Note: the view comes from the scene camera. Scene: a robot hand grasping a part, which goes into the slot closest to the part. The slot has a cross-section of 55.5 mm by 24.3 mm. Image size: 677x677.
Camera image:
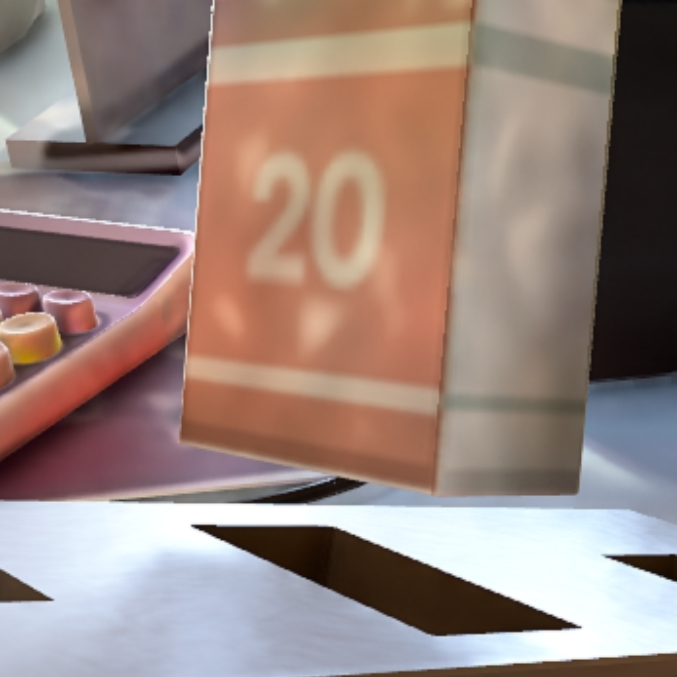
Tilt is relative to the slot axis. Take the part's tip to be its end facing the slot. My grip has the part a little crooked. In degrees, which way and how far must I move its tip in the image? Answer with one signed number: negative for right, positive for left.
3.9°
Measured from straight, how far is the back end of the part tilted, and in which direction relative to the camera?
3.2°, away from the camera
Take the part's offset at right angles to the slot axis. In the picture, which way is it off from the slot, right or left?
left
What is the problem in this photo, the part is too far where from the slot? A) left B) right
A
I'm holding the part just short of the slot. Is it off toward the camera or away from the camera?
It's off toward the camera.
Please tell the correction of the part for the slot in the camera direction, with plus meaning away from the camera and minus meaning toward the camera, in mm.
+2.5 mm
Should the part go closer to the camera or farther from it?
Farther
